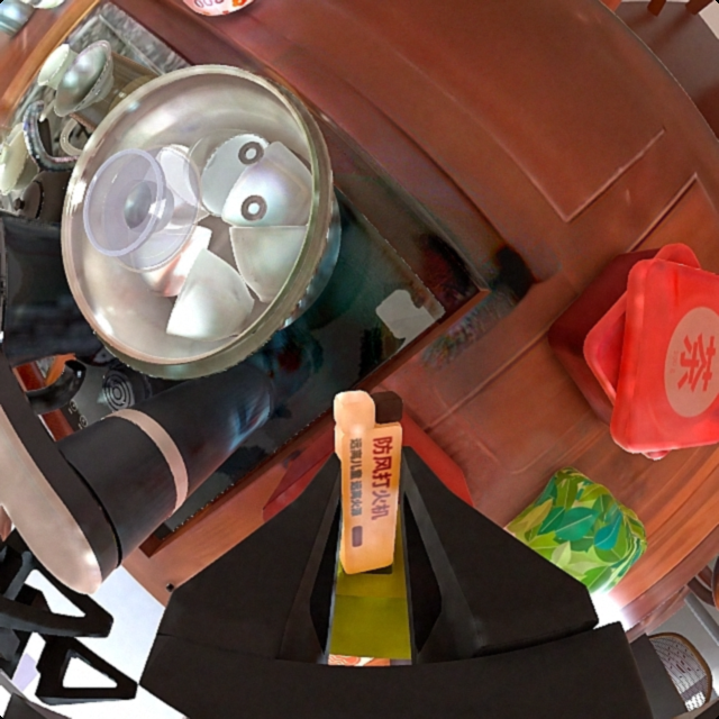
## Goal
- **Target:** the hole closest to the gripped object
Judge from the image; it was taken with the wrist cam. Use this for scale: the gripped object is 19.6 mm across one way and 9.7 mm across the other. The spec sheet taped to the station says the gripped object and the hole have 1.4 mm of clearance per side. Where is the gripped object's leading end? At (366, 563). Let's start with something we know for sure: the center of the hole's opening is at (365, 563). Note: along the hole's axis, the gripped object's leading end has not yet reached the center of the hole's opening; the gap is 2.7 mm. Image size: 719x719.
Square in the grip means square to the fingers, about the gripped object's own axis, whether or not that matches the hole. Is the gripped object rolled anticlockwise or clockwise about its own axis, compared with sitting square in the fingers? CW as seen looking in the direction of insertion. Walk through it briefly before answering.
Across its leading end, its midline runs from (343, 567) to (388, 558)
Square in the fingers, that would run from (342, 562) to (390, 563)
So it's rolled about 17° anticlockwise
Answer: Anticlockwise
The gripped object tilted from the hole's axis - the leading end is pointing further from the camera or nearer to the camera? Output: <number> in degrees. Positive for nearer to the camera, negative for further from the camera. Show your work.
Leading end at (366, 563)
50 mm back along its center line: (368, 459)
If it were straight, that would be at (364, 453)
The difference has a component of 5.9 px nearer to the camera
At about 1.35 px/mm, that's 5.9 / 1.35 = 4.4 mm
Its back end leans asin(4.4 / 50) = 5° that way, so its leading end points further from the camera
Answer: -5
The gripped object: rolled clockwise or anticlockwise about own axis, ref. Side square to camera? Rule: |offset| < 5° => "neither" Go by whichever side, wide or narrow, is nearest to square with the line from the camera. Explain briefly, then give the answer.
Across its leading end, its midline runs from (343, 567) to (388, 558)
Square to the camera, that would run from (342, 562) to (390, 563)
So it's rolled about 17° anticlockwise
Answer: Anticlockwise
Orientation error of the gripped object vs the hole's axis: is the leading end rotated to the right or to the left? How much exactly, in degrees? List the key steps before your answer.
Leading end at (366, 563)
50 mm back along its center line: (368, 459)
If it were straight, that would be at (364, 453)
The difference has a component of 3.0 px to the right
At about 3.09 px/mm, that's 3.0 / 3.09 = 1.0 mm
Its back end leans asin(1.0 / 50) = 1° that way, so its leading end points to the left
Answer: 1° left
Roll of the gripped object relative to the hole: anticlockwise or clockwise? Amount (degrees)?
22° anticlockwise
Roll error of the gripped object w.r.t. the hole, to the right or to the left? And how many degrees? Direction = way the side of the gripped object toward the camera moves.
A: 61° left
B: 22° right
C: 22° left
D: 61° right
B
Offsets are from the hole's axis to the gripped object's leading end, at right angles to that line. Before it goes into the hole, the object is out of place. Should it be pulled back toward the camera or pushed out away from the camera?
Pushed out
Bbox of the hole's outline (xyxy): [335, 551, 394, 574]
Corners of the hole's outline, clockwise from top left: (340, 551), (394, 554), (393, 574), (335, 571)
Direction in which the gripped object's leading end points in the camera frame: [0.00, 0.96, 0.27]
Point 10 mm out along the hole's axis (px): (365, 545)
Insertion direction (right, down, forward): [0.02, 0.98, 0.18]
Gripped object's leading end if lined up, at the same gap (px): (365, 558)
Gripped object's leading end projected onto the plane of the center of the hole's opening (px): (366, 567)
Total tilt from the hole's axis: 5°
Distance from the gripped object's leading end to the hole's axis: 2.8 mm
